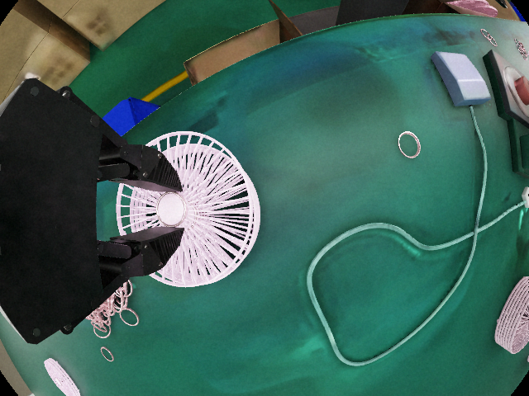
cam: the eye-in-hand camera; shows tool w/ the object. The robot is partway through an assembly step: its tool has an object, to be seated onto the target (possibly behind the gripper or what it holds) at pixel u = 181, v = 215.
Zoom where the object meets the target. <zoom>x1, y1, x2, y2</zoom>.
<zoom>100, 80, 320, 300</zoom>
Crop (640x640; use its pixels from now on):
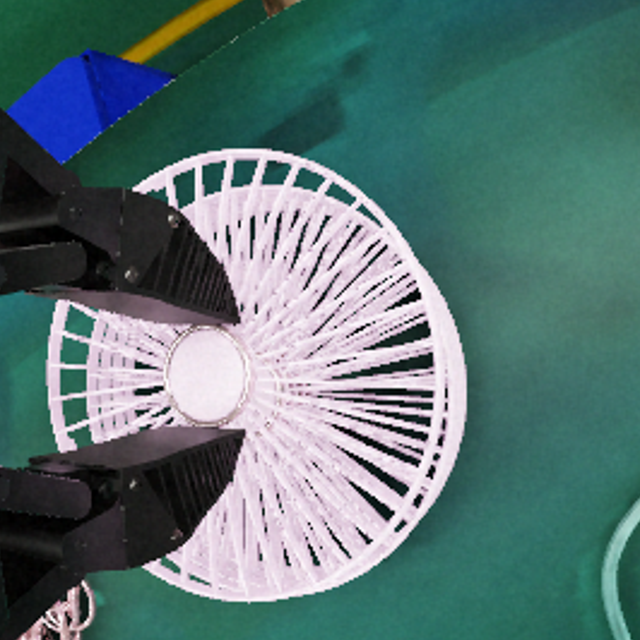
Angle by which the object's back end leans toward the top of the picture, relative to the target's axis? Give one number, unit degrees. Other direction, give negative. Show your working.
Leading end at (223, 375)
10 mm back along its center line: (207, 375)
If it were straight, that would be at (207, 376)
The difference has a component of 0.4 px toward the top of the picture
At about 3.37 px/mm, that's 0.4 / 3.37 = 0.1 mm
Its back end leans asin(0.1 / 10) = 1° that way, so its leading end points toward the bottom of the picture
Answer: +1
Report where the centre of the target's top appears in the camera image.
(238, 394)
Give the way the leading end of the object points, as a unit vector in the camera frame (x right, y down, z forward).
[0.10, 0.04, 0.99]
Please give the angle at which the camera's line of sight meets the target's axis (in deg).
28
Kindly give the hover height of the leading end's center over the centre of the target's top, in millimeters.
9.2
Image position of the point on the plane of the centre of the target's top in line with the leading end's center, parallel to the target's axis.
(237, 375)
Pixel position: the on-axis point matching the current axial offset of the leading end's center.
(224, 395)
